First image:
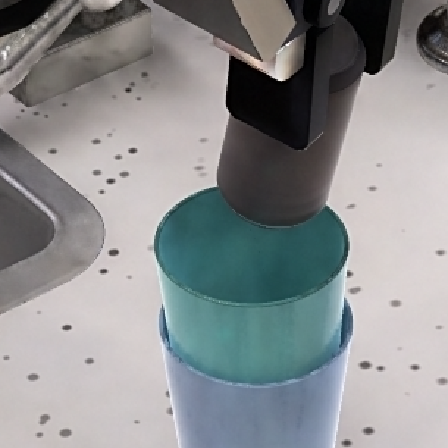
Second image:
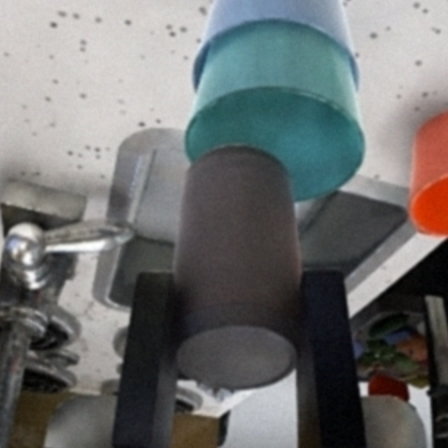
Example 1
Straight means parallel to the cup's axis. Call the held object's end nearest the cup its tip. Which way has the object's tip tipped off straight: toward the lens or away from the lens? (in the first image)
Away from the lens, by 12°.

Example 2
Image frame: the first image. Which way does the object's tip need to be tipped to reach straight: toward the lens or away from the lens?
Toward the lens, by 12°.

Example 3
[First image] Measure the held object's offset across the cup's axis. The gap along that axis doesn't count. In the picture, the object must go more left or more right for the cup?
More left

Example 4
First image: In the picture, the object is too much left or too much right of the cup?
Too much right

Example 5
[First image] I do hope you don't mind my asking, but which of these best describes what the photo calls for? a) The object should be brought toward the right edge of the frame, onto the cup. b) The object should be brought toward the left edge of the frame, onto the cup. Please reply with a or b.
b

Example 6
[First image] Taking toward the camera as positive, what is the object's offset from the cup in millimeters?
-7.9 mm

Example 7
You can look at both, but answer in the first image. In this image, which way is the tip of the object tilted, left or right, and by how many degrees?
Left, 9 degrees

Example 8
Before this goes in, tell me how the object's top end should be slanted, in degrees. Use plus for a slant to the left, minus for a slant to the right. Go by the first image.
+9°
